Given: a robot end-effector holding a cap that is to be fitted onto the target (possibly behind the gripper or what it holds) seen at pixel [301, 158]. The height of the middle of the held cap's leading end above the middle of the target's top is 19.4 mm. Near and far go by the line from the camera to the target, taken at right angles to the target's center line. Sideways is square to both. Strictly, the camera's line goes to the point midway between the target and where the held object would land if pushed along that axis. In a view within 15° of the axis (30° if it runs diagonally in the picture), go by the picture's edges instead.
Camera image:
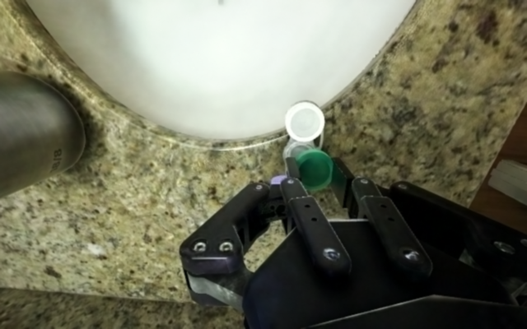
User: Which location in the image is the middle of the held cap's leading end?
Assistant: [311, 167]
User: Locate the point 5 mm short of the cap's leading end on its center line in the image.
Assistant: [313, 170]
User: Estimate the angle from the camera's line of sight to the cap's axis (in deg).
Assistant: 24
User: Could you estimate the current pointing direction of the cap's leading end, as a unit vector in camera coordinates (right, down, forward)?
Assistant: [0.03, -0.35, 0.94]
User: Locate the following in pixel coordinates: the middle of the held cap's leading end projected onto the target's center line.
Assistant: [304, 167]
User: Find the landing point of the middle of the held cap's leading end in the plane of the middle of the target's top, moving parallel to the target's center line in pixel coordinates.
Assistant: [307, 158]
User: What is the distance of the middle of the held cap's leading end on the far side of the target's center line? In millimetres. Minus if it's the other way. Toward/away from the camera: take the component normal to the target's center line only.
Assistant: 3
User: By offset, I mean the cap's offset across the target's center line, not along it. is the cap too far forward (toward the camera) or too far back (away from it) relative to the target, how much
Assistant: too far back, 3 mm
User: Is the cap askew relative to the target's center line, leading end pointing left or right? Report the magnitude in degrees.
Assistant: 1 degree left
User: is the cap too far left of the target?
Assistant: no
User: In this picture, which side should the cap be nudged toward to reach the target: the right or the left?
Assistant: It should be nudged toward the left.
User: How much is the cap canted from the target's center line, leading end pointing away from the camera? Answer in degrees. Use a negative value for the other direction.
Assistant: 2
